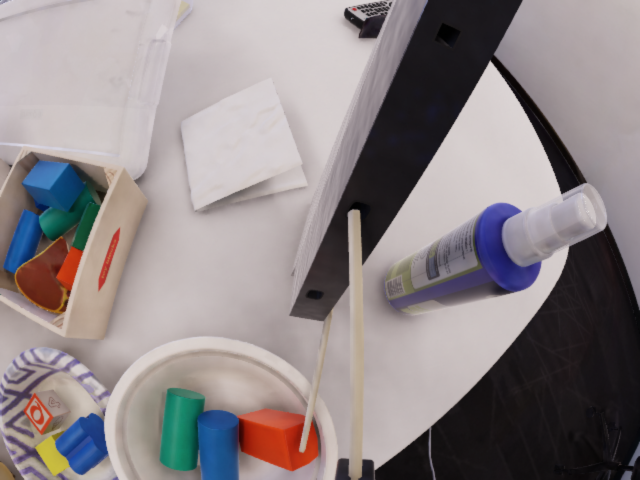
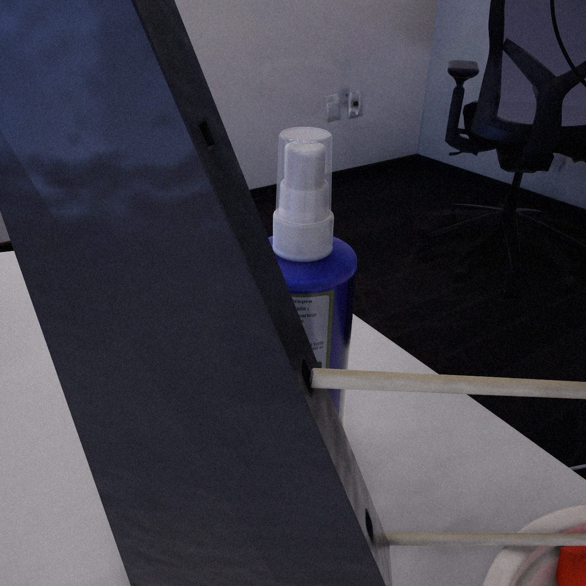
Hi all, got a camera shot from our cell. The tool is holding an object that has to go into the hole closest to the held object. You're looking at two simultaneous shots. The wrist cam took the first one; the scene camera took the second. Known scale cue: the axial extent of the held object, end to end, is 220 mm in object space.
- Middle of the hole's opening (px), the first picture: [359, 211]
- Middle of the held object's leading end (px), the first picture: [353, 211]
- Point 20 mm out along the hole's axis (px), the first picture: [360, 252]
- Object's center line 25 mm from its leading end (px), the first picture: [355, 277]
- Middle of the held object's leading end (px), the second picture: [311, 377]
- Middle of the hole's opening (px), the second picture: [307, 375]
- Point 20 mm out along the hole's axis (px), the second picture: [374, 362]
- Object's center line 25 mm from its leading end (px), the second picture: [395, 381]
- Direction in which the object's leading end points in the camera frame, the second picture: [-0.99, -0.07, -0.14]
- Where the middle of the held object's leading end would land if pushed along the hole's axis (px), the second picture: [305, 379]
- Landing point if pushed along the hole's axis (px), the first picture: [353, 207]
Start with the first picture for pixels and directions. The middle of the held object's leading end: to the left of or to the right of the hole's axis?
Left
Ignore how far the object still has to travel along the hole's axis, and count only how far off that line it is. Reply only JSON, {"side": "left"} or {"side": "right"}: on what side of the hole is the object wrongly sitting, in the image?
{"side": "left"}
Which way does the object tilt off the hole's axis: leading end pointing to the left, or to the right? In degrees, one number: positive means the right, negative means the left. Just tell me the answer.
-0.9
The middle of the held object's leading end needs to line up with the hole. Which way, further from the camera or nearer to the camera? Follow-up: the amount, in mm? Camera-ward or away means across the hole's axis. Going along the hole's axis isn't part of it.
Further, 1.9 mm
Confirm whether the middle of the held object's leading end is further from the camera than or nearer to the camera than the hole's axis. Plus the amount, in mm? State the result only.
Nearer, 1.9 mm
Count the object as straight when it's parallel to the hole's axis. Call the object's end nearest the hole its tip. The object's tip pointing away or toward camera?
toward
